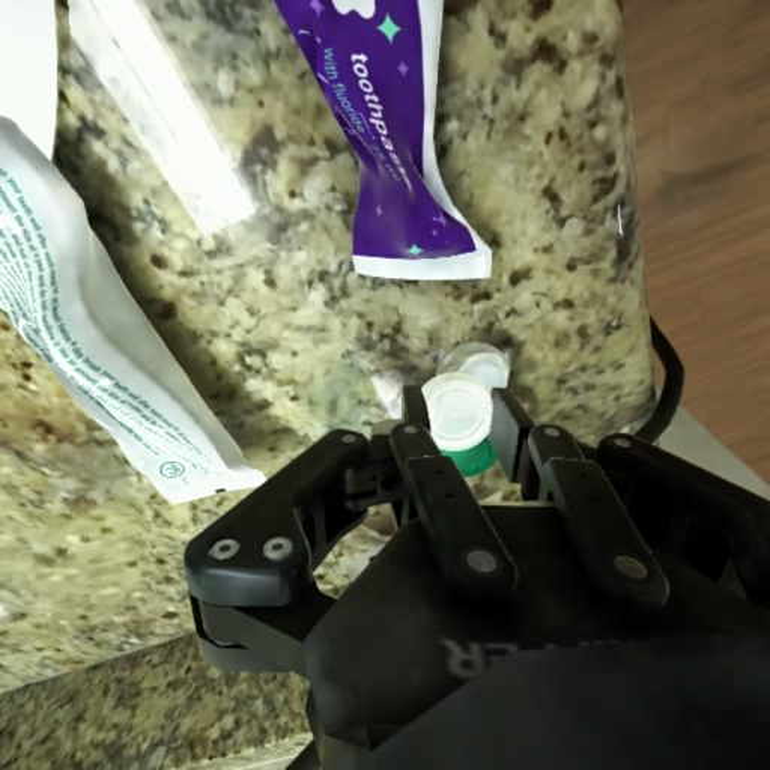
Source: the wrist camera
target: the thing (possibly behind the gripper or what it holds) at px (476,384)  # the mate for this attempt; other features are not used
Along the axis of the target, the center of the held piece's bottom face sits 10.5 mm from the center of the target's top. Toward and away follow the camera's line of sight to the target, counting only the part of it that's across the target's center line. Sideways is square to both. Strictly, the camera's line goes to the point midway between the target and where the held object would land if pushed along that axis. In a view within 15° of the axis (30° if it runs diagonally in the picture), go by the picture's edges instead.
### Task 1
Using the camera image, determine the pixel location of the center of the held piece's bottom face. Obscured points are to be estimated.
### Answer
(452, 408)

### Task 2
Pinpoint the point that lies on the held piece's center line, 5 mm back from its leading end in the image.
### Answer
(454, 414)

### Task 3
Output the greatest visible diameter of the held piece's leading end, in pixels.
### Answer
78 px

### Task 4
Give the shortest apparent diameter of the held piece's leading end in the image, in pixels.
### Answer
70 px

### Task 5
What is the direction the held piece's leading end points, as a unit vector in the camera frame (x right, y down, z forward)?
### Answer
[0.00, -0.36, 0.93]

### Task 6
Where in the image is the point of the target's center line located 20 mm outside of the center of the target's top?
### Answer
(489, 412)

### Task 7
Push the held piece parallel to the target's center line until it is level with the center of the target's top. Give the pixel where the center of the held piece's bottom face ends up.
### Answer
(447, 394)

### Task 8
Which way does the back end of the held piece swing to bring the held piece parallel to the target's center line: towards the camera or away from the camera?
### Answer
Away

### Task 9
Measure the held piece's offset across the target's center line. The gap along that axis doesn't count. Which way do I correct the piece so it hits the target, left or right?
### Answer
right

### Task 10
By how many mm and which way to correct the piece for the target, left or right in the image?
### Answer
12.9 mm right
